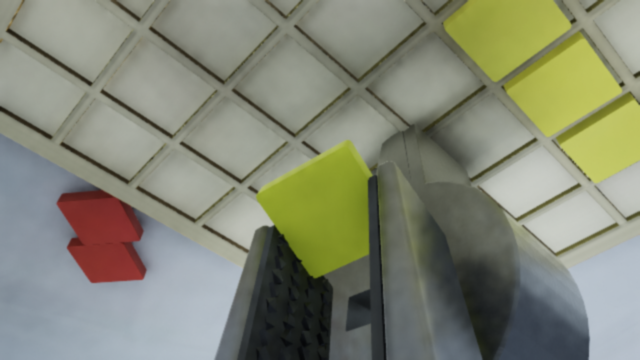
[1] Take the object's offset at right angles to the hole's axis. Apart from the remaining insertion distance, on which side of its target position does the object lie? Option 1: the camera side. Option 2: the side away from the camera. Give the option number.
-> 1
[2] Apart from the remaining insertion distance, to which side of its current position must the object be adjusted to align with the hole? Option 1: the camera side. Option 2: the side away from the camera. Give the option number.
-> 2
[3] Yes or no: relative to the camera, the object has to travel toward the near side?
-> No
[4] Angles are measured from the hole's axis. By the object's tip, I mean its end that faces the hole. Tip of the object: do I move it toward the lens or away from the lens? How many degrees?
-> Away from the lens, 10°
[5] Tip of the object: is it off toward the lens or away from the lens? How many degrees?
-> Toward the lens, 10°
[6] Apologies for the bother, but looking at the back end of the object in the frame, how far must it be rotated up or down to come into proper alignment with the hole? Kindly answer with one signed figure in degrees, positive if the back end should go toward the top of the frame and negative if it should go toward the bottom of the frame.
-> -21°
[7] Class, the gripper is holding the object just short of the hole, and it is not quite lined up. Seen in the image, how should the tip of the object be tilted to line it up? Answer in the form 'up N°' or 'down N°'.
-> up 21°
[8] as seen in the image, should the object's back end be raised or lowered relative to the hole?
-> it should be lowered.
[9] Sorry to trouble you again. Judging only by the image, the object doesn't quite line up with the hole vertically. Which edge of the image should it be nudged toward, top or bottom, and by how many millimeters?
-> Bottom, 4.9 mm
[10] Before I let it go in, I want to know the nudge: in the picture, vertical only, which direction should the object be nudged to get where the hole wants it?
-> Down
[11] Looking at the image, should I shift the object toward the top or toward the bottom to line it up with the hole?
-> Shift it toward the bottom of the image.
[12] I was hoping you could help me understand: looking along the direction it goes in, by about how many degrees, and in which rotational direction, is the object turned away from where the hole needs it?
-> 14° counterclockwise
